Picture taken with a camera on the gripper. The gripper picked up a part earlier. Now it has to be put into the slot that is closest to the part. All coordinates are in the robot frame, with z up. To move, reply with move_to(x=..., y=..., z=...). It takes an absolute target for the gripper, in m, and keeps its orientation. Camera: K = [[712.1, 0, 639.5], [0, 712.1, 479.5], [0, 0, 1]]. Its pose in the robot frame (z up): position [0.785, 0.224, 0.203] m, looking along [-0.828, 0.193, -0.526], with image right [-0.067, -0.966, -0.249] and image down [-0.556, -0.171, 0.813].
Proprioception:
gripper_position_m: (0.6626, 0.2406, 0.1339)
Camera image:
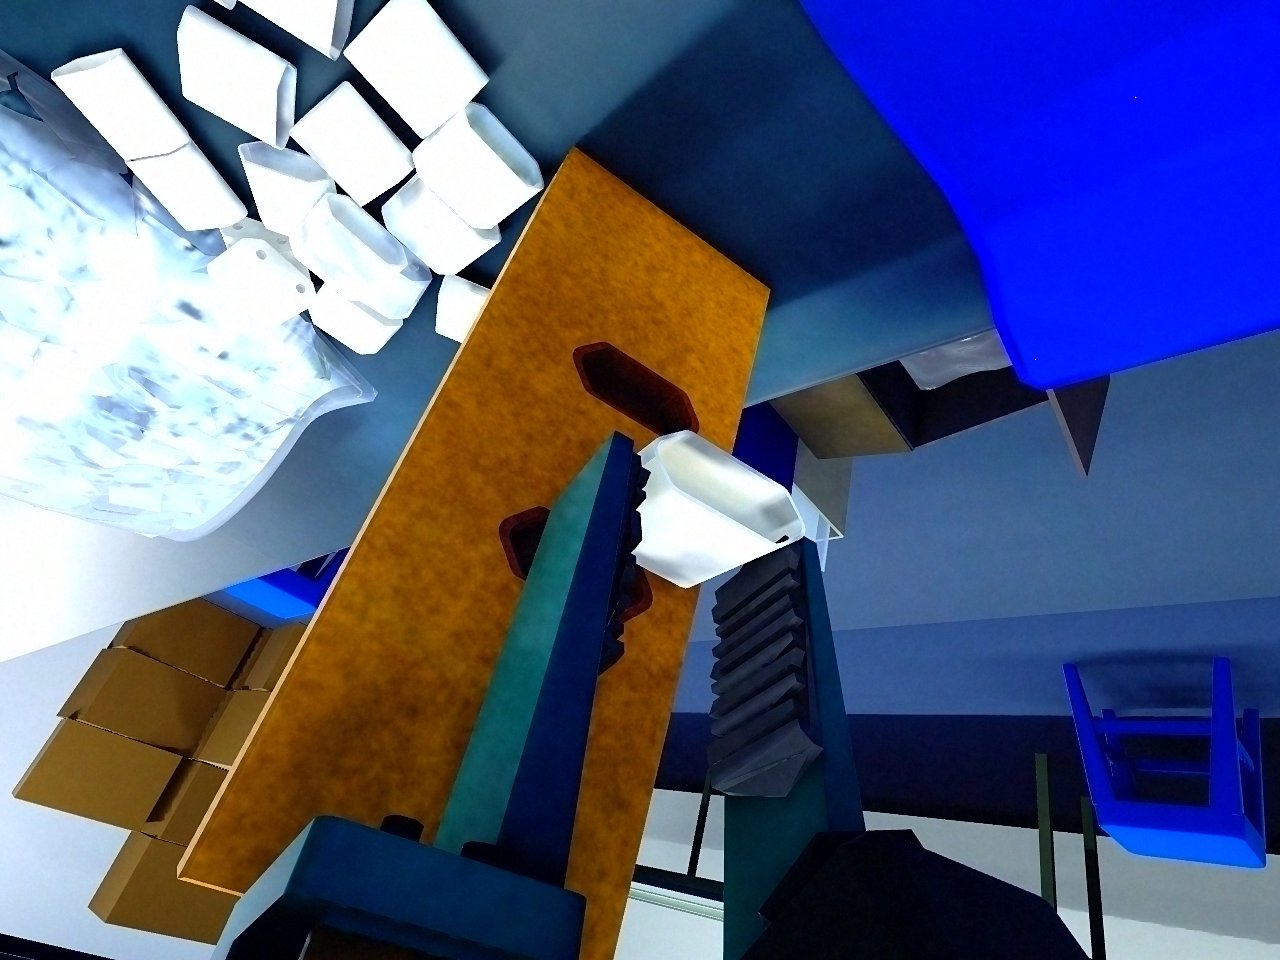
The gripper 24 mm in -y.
move_to(x=0.6626, y=0.2166, z=0.1339)
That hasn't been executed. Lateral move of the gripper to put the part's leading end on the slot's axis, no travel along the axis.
move_to(x=0.6639, y=0.2424, z=0.1327)
